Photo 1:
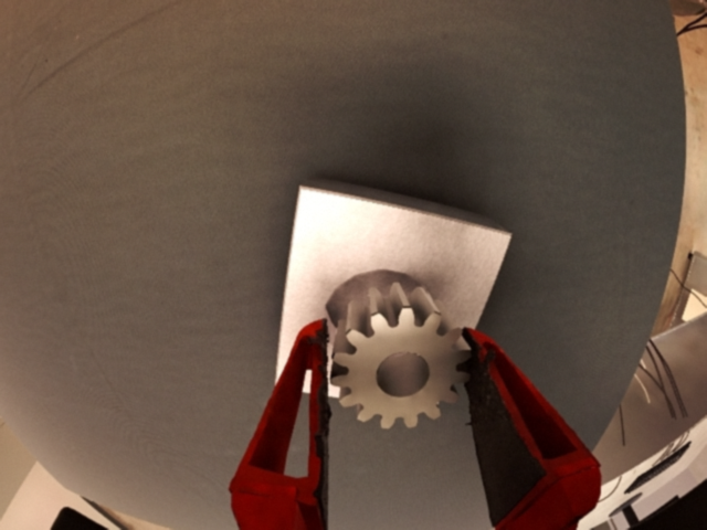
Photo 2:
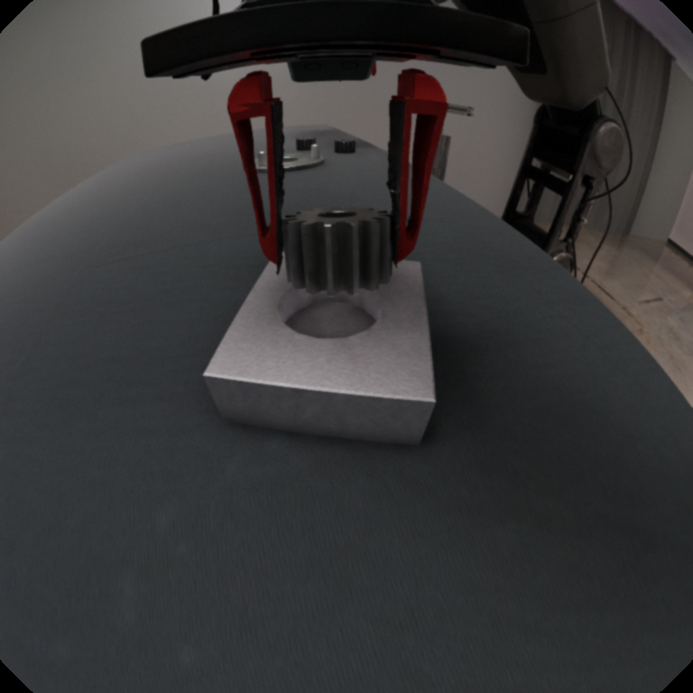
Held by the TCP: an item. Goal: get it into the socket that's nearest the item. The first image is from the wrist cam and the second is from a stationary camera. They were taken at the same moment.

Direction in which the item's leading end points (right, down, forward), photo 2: [0.03, 0.84, 0.54]
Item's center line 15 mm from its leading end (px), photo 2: [338, 240]
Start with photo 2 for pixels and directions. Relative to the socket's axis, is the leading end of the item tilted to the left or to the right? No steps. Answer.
Right
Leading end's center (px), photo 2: [339, 276]
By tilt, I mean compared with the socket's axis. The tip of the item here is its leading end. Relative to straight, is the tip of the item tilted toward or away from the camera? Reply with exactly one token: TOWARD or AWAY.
TOWARD
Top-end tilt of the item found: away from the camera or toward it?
The top end is tilted 11° away from the camera.
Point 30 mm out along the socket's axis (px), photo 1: [387, 372]
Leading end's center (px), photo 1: [394, 338]
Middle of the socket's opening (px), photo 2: [330, 303]
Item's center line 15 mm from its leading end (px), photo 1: [398, 358]
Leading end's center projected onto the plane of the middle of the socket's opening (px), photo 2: [339, 301]
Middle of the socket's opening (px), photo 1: [380, 321]
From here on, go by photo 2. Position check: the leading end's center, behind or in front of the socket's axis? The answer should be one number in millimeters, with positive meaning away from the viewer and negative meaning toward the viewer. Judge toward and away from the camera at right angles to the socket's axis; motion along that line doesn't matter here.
1.1
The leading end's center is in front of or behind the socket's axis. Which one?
Behind
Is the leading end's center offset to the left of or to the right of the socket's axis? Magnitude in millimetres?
Right, 4.0 mm
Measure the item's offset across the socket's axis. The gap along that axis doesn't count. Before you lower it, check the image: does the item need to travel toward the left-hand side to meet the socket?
Yes
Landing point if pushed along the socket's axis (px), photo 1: [390, 319]
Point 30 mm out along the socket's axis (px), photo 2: [329, 239]
